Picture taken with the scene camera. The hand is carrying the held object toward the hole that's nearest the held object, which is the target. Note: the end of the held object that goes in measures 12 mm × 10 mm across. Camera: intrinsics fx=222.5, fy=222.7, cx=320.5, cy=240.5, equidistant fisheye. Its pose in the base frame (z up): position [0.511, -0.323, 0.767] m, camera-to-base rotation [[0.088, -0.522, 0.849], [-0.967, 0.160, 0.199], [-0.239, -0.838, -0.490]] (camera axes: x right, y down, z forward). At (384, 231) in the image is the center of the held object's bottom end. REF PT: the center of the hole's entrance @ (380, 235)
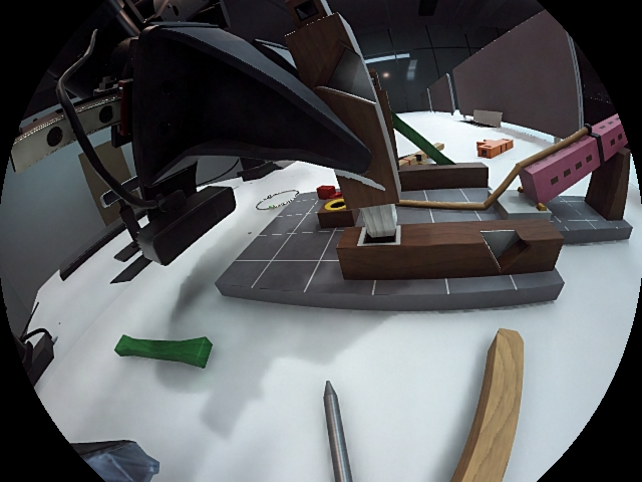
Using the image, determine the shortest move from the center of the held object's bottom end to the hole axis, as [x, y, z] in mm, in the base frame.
[1.3, 1.8, 0.0]

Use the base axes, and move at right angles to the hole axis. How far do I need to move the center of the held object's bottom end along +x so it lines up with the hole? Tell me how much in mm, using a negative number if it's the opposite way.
1.3

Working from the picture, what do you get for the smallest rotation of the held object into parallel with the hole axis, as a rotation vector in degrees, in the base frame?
[5, -1, 0]

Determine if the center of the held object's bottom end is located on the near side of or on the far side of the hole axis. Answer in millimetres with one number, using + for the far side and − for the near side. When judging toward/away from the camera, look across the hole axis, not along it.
-1.1

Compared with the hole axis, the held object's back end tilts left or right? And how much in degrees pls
Left, 5.3°
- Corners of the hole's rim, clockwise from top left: (366, 229), (395, 227), (394, 241), (363, 243)
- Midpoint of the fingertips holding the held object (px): (368, 155)
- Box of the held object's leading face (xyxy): [370, 225, 396, 238]
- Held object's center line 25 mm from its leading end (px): (370, 175)
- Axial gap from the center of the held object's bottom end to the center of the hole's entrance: 2.1 mm
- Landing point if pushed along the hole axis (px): (384, 236)
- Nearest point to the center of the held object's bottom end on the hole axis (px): (379, 230)
